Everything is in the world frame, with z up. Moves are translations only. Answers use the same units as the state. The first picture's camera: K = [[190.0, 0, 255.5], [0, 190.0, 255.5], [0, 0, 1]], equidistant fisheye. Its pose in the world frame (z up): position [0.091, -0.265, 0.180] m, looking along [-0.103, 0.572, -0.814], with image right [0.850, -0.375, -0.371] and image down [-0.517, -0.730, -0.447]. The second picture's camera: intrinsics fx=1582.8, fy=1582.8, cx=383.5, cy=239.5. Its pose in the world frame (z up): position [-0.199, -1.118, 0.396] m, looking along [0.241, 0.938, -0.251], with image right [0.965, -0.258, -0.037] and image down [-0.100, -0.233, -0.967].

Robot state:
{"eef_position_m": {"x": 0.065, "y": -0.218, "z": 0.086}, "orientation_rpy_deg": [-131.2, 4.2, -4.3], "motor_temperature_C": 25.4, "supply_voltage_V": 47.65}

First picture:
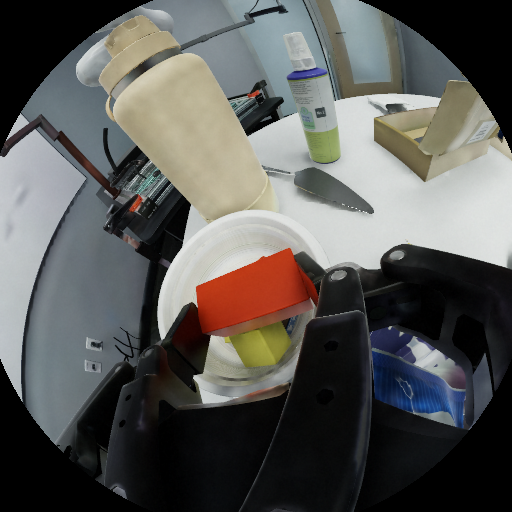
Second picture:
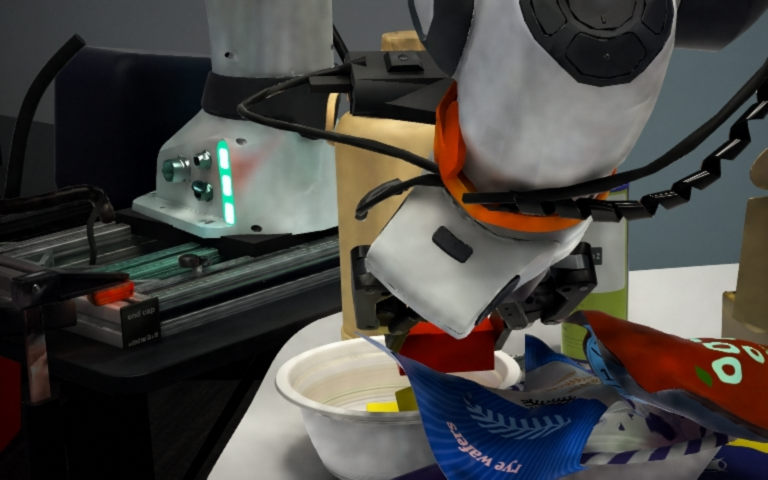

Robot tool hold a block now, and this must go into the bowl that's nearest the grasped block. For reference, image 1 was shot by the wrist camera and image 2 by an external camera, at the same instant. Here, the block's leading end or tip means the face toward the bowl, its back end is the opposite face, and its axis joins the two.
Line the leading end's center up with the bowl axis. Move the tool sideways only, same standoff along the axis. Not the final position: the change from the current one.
{"x": -0.023, "y": 0.026, "z": 0.000}

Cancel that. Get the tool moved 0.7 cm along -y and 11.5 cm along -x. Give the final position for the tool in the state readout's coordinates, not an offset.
{"x": -0.050, "y": -0.225, "z": 0.086}
